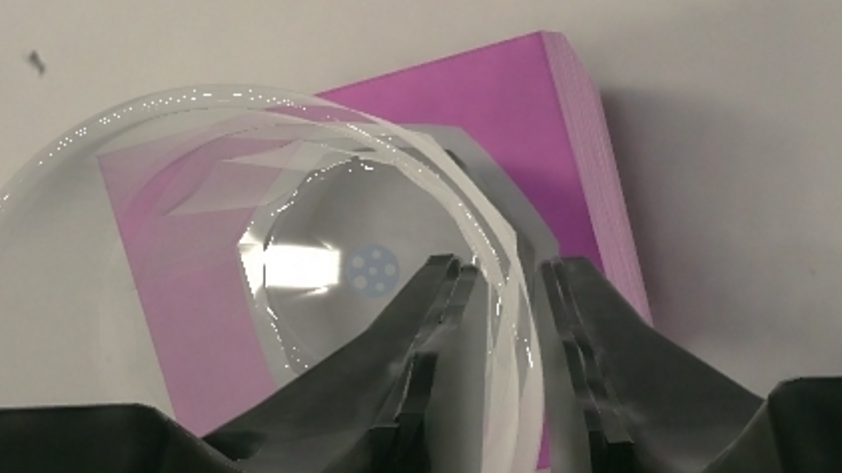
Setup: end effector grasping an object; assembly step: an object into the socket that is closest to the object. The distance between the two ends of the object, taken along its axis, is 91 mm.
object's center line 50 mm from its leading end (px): (313, 323)
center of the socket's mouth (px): (395, 283)
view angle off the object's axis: 16.4 degrees
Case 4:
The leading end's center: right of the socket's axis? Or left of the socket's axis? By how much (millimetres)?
right, 4.3 mm
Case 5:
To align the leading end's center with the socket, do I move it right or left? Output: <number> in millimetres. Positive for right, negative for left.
-4.3
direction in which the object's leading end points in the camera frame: [0.07, -0.08, 0.99]
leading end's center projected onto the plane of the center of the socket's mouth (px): (410, 243)
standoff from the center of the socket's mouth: 29.8 mm
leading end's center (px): (374, 269)
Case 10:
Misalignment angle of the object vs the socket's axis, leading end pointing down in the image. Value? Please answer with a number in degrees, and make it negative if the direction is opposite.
2.2
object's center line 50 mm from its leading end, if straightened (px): (286, 333)
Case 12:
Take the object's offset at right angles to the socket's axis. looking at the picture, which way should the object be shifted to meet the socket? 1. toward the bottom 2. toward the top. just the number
1
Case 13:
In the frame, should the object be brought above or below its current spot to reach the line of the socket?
Below
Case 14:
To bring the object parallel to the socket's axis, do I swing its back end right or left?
left
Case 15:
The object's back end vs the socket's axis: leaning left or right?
right
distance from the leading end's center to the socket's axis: 11.5 mm
